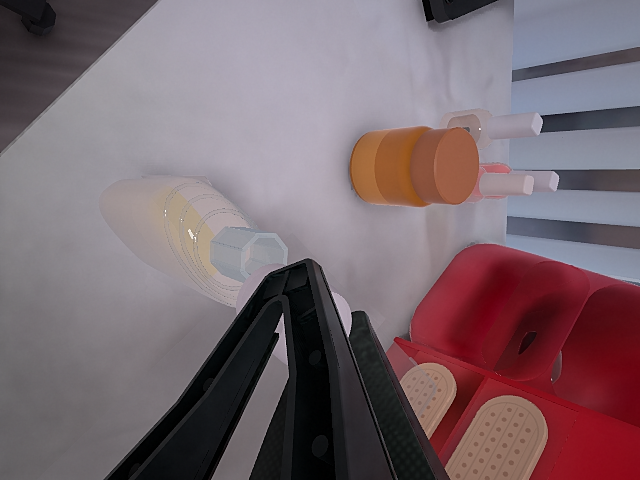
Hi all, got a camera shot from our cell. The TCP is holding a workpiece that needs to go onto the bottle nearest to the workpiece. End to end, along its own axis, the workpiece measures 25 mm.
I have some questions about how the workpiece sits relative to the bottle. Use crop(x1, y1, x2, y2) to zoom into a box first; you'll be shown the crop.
crop(170, 210, 360, 400)
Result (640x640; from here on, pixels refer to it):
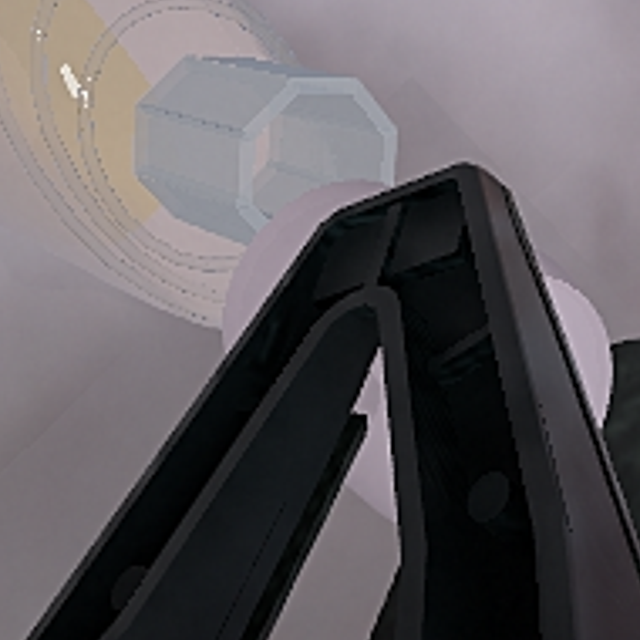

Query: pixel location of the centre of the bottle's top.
[319, 167]

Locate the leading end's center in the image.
[341, 304]

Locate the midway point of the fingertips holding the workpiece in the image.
[506, 303]

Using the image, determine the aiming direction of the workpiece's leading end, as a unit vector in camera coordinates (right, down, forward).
[-0.58, -0.20, 0.79]

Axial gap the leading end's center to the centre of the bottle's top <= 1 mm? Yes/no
No

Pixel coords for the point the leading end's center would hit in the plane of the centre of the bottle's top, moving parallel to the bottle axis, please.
[296, 286]

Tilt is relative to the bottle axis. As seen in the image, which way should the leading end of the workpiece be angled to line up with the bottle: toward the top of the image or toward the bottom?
bottom

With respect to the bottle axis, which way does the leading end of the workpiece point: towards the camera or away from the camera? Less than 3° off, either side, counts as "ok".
ok
